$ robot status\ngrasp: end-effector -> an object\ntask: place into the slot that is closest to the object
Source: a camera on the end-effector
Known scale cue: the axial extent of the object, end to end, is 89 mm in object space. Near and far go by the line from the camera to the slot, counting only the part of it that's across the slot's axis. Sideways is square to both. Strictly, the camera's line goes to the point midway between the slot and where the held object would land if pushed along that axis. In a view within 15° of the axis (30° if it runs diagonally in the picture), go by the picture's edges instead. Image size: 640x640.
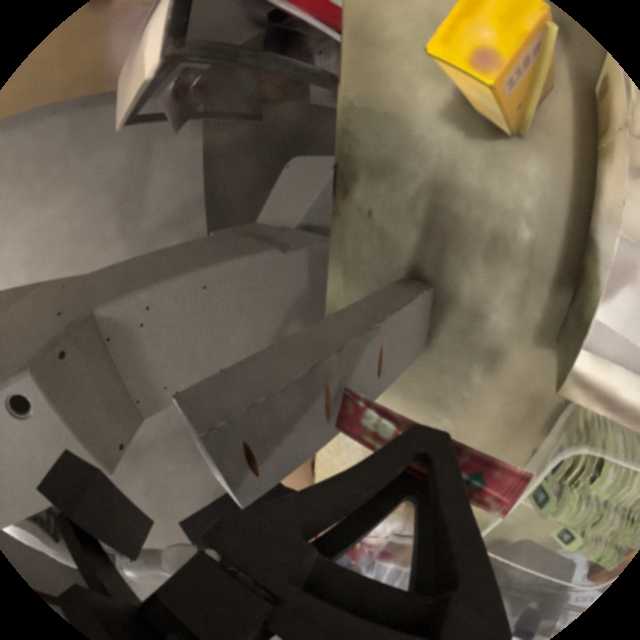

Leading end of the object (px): x=339, y=408
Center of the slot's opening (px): x=327, y=405
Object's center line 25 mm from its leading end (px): x=385, y=434
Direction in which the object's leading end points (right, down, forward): [-0.74, -0.29, 0.61]
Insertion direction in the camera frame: [-0.72, -0.28, 0.64]
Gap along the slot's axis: 6 mm
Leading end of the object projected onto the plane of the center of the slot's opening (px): x=329, y=402
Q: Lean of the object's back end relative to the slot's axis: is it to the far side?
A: Yes
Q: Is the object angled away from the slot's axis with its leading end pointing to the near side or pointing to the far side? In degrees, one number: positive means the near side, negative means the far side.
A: 2
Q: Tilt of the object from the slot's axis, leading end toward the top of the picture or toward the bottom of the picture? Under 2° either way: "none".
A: none
